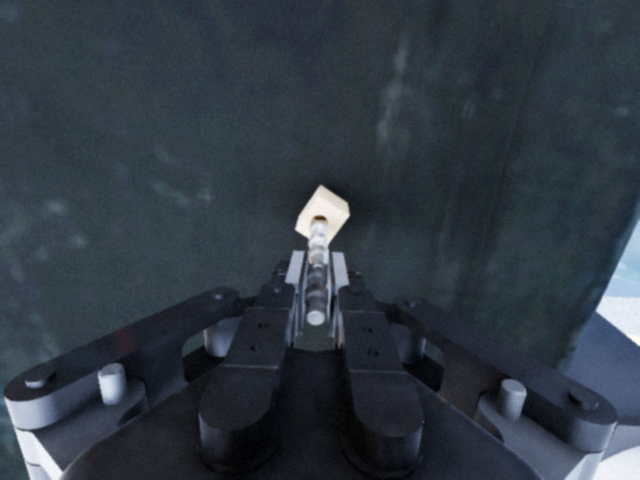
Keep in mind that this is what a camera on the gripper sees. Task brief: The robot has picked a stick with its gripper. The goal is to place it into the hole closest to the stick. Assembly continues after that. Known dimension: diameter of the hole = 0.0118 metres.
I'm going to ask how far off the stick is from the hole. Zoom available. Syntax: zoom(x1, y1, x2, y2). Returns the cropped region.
zoom(280, 190, 380, 290)
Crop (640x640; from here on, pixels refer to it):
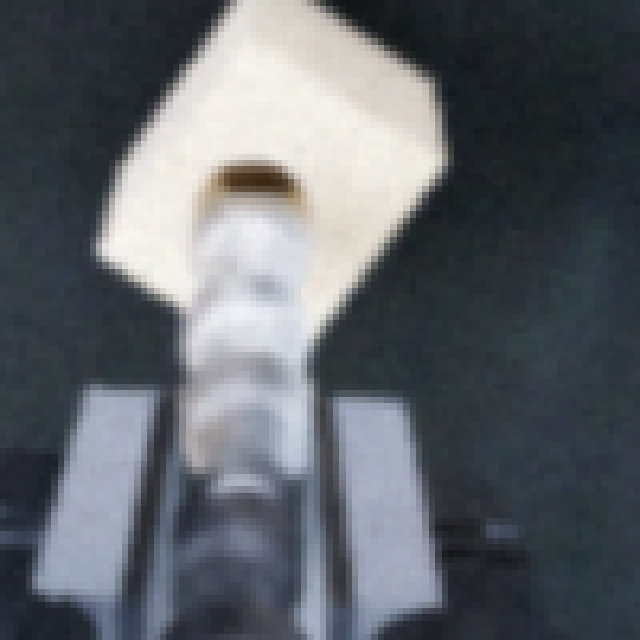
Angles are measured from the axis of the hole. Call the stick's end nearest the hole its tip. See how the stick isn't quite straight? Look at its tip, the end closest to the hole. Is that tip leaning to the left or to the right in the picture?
Left
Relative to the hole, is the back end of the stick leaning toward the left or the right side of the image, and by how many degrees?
Toward the right side, 2 degrees
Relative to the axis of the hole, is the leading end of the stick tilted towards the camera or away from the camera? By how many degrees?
Towards, 6°
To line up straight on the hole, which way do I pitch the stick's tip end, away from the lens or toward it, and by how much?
Away from the lens, 6°
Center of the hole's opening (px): [252, 220]
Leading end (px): [250, 242]
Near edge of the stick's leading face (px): [256, 189]
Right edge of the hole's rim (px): [315, 227]
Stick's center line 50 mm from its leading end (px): [237, 551]
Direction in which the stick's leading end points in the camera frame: [0.02, -0.48, 0.88]
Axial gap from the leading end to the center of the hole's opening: 4.6 mm
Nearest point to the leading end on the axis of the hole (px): [250, 237]
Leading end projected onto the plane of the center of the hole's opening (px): [252, 225]
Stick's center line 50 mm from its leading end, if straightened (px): [224, 488]
